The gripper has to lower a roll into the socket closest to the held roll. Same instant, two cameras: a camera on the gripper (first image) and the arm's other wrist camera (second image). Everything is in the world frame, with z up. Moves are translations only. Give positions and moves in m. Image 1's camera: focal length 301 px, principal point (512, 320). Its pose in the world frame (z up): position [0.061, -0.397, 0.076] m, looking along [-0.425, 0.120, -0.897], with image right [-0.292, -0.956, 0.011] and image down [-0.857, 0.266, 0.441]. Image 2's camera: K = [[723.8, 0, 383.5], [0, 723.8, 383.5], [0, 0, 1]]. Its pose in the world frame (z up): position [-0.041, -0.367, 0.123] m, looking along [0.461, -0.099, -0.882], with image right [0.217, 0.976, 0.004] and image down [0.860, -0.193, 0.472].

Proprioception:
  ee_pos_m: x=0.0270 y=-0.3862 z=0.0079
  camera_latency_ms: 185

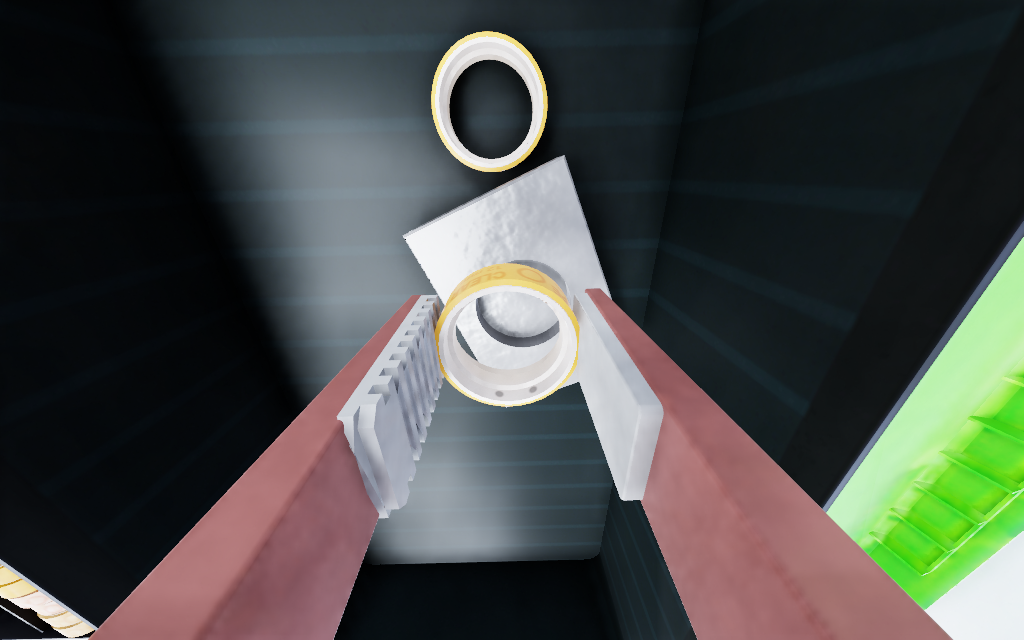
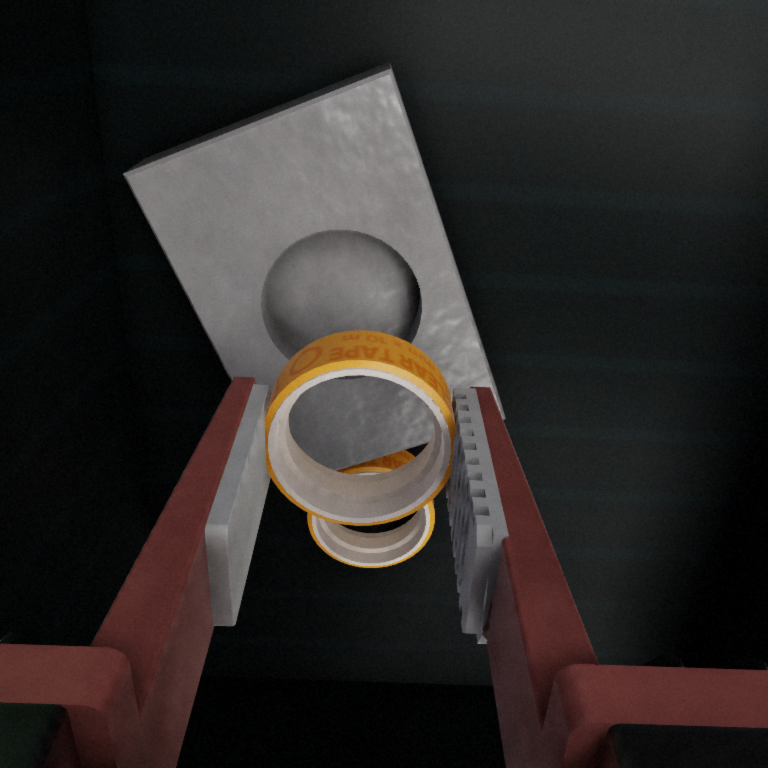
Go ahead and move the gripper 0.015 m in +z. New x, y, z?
x=0.0270 y=-0.3862 z=0.0229
